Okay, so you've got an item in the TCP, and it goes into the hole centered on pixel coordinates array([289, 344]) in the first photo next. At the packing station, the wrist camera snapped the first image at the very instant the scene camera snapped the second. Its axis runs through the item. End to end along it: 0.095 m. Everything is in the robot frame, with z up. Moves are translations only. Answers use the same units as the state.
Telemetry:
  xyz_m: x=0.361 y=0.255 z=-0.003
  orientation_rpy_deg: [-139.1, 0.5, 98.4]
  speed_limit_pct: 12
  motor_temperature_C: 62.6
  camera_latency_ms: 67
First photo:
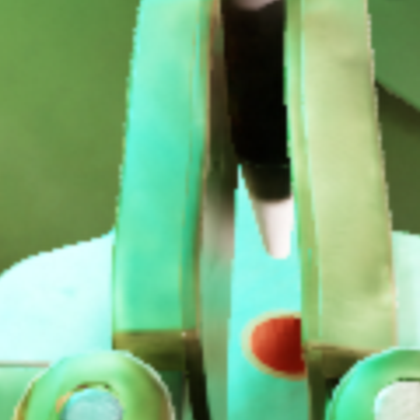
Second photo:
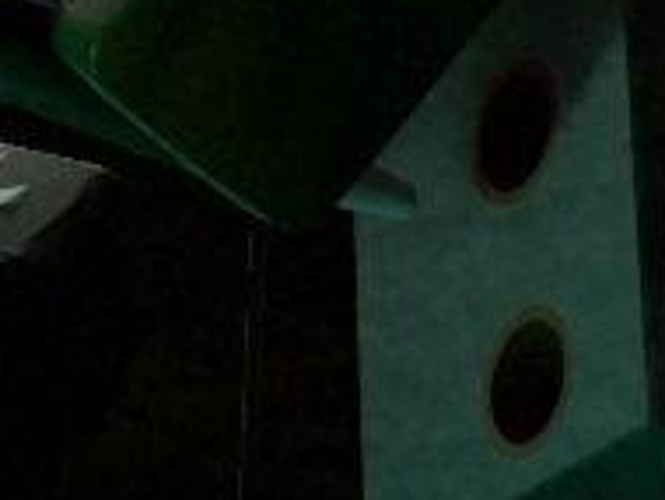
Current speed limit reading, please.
12%

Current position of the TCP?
x=0.361 y=0.255 z=-0.003
